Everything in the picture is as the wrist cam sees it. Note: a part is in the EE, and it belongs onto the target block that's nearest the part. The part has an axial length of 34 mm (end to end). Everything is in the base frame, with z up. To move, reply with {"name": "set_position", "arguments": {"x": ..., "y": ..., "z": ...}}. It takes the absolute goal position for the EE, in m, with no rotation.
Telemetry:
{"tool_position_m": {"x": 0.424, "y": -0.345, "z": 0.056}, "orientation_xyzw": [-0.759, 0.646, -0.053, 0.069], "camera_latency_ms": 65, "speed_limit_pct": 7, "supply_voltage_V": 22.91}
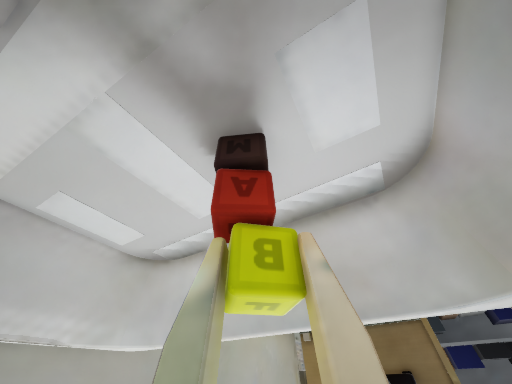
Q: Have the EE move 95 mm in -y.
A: {"name": "set_position", "arguments": {"x": 0.424, "y": -0.440, "z": 0.056}}
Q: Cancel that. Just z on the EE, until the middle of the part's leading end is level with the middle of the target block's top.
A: {"name": "set_position", "arguments": {"x": 0.424, "y": -0.345, "z": 0.053}}
